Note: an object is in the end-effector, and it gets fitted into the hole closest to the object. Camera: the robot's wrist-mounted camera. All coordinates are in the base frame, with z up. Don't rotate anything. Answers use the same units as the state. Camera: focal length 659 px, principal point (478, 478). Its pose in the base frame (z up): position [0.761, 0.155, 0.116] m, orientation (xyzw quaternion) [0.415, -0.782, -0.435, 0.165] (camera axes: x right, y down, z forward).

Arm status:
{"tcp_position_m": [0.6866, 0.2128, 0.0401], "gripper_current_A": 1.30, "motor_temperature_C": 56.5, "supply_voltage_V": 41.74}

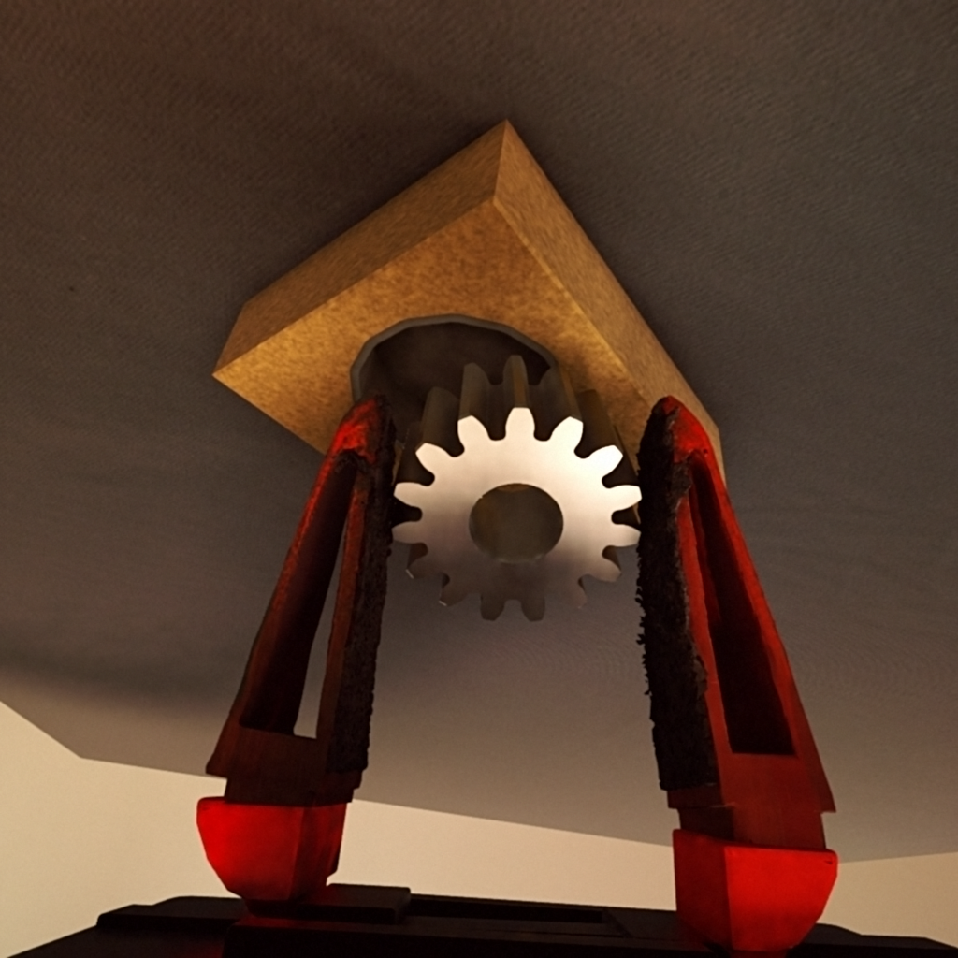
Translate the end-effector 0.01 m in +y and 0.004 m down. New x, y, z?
[0.6866, 0.2228, 0.0361]
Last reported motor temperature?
56.5 C
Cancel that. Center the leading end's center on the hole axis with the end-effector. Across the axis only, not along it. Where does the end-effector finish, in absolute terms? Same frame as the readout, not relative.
[0.6943, 0.2218, 0.0401]
